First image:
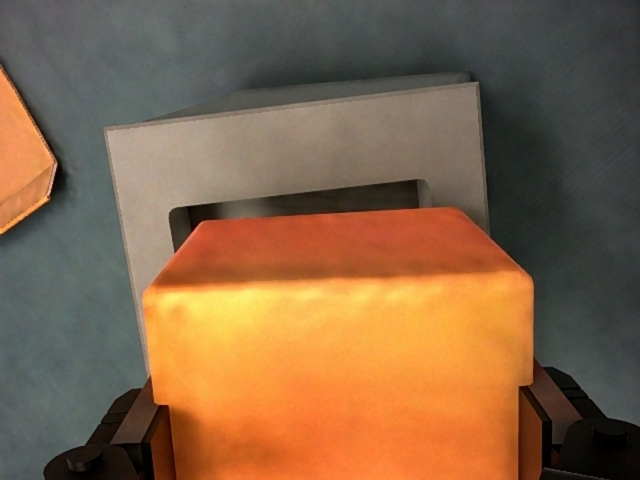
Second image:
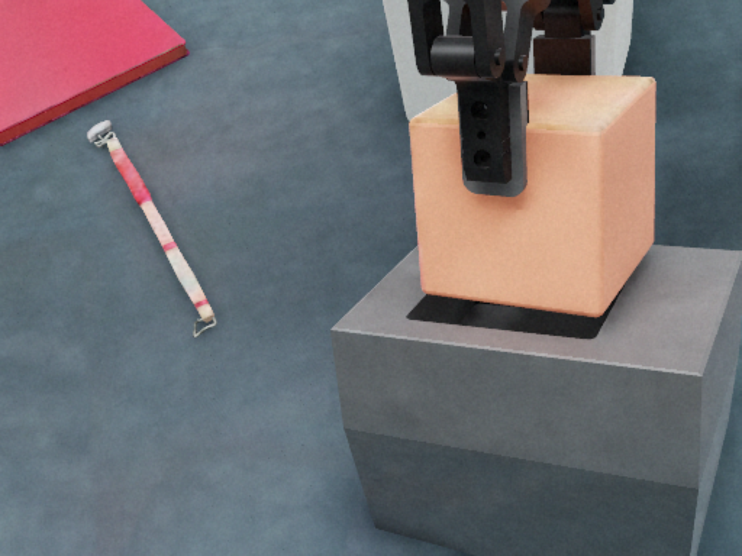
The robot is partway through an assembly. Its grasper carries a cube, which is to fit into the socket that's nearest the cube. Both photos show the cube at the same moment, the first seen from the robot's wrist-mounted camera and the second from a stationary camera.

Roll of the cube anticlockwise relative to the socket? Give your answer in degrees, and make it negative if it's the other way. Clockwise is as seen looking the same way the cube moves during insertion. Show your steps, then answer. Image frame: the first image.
Across its leading end, its midline runs from [210, 342] to [464, 327]
Matched to the socket, that would run from [211, 349] to [463, 320]
So it's rolled about 3° clockwise
Answer: -3
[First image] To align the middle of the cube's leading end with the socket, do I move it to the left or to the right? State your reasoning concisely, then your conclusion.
Leading end at [336, 334], socket at [313, 316]
Gap along the axis ≈ 5.5 mm
Pushed straight in, it lands at [336, 328]
Its miss has a component of 22.3 px to the right
Scale that way ≈ 3.56 px/mm
Offset = 22.3 / 3.56 = 6.3 mm
Answer: left
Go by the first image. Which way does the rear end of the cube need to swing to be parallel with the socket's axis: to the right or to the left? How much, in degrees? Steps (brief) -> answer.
Leading end at [336, 334]
50 mm back along its center line: [342, 417]
If it were straight, that would be at [343, 415]
The difference has a component of 0.1 px to the left
At about 4.89 px/mm, that's 0.1 / 4.89 = 0.0 mm
Its rear end leans asin(0.0 / 50) = 0° that way
Answer: 0°
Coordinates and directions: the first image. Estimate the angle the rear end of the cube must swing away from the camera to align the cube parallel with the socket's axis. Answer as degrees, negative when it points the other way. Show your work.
Leading end at [336, 334]
50 mm back along its center line: [342, 417]
If it were straight, that would be at [343, 415]
The difference has a component of 2.3 px further from the camera
At about 4.55 px/mm, that's 2.3 / 4.55 = 0.5 mm
Its rear end leans asin(0.5 / 50) = 1° that way, so its leading end points nearer to the camera
Answer: -1
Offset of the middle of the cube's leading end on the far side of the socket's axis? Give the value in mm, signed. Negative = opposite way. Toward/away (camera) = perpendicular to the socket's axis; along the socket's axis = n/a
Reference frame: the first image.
3.8
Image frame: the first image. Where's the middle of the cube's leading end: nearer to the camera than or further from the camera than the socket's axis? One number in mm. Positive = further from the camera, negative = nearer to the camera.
3.8
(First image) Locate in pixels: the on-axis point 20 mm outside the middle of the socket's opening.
[313, 340]
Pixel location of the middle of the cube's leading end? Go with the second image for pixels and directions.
[540, 268]
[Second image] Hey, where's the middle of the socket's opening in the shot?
[525, 287]
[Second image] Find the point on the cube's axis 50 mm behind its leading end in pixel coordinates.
[537, 142]
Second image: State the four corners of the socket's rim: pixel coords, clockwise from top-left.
[471, 244], [639, 257], [594, 340], [403, 318]
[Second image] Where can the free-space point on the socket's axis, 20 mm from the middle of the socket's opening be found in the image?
[523, 238]
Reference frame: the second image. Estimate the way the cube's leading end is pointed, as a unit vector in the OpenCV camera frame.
[0.10, 0.91, 0.41]
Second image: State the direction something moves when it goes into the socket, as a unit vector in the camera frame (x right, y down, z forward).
[0.11, 0.91, 0.40]
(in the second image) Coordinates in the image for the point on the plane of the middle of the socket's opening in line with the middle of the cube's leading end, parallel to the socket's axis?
[541, 281]
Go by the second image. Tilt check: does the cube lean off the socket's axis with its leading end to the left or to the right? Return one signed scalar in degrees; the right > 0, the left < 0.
-1
